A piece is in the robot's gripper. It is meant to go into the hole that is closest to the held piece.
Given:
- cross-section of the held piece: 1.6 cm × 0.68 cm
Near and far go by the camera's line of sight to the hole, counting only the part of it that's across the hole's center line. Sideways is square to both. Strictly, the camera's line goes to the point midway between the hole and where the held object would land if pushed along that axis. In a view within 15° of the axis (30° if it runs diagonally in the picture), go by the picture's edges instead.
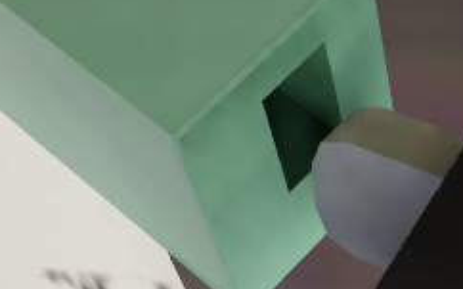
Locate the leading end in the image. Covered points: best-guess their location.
(331, 168)
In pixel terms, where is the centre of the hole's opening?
(306, 120)
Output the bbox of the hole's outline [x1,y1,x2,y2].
[261, 41, 345, 193]
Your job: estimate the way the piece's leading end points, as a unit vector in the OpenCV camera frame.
[-0.85, -0.26, 0.46]
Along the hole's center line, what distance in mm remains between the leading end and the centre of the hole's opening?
3 mm
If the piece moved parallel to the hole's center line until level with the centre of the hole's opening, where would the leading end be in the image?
(312, 154)
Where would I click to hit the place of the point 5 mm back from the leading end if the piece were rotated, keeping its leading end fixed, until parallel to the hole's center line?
(364, 193)
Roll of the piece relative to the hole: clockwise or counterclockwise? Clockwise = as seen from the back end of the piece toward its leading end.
clockwise
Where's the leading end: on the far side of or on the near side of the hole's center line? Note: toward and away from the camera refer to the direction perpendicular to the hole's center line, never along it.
far side
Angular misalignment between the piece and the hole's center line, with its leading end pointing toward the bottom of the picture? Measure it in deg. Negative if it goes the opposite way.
+13
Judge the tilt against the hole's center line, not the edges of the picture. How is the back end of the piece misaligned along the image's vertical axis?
Tilted up
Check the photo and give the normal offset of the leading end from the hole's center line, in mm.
7
